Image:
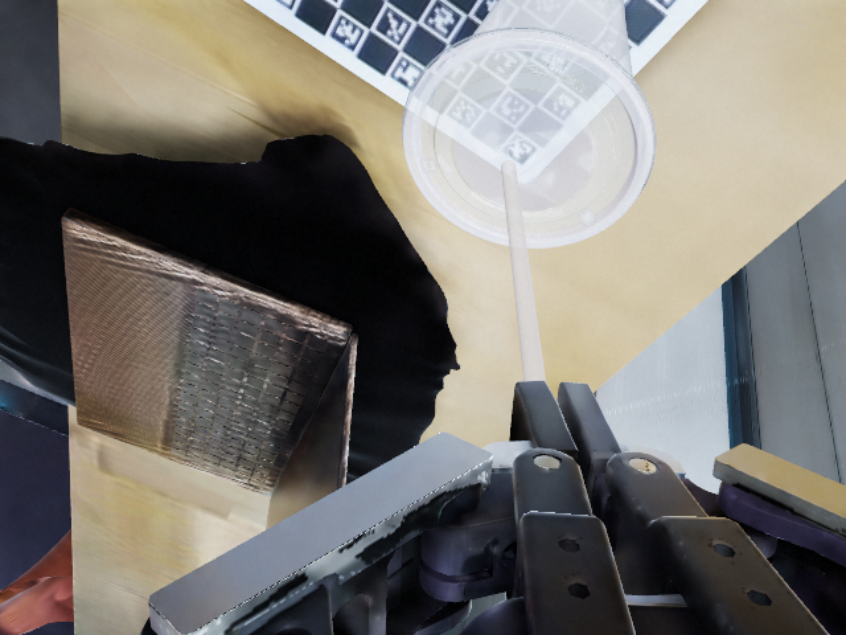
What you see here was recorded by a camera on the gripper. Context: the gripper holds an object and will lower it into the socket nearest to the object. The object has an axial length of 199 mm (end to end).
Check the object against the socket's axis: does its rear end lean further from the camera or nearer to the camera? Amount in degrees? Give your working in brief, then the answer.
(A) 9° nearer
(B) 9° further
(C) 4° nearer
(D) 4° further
Leading end at [508, 166]
50 mm back along its center line: [517, 238]
If it were straight, that would be at [486, 250]
The difference has a component of 16.0 px nearer to the camera
At about 2.14 px/mm, that's 16.0 / 2.14 = 7.5 mm
Its rear end leans asin(7.5 / 50) = 9° that way, so its leading end points further from the camera
=> A
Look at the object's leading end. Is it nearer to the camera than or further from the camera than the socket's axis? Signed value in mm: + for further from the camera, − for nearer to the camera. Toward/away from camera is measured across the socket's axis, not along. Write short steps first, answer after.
Leading end at [508, 166], socket at [519, 156]
Gap along the axis ≈ 6.4 mm
Pushed straight in, it lands at [510, 156]
Its miss has a component of 2.2 px further from the camera
Scale that way ≈ 2.09 px/mm
Offset = 2.2 / 2.09 = 1.1 mm
=> 1.1
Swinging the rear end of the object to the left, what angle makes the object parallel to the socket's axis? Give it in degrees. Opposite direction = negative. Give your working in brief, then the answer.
Leading end at [508, 166]
50 mm back along its center line: [517, 238]
If it were straight, that would be at [486, 250]
The difference has a component of 26.6 px to the right
At about 2.88 px/mm, that's 26.6 / 2.88 = 9.2 mm
Its rear end leans asin(9.2 / 50) = 11° that way, so its leading end points to the left
=> 11
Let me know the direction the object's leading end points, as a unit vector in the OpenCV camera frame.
[0.03, -0.66, 0.75]
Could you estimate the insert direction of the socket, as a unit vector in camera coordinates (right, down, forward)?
[0.23, -0.73, 0.64]
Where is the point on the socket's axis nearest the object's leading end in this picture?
[517, 166]
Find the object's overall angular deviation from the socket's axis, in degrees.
14°
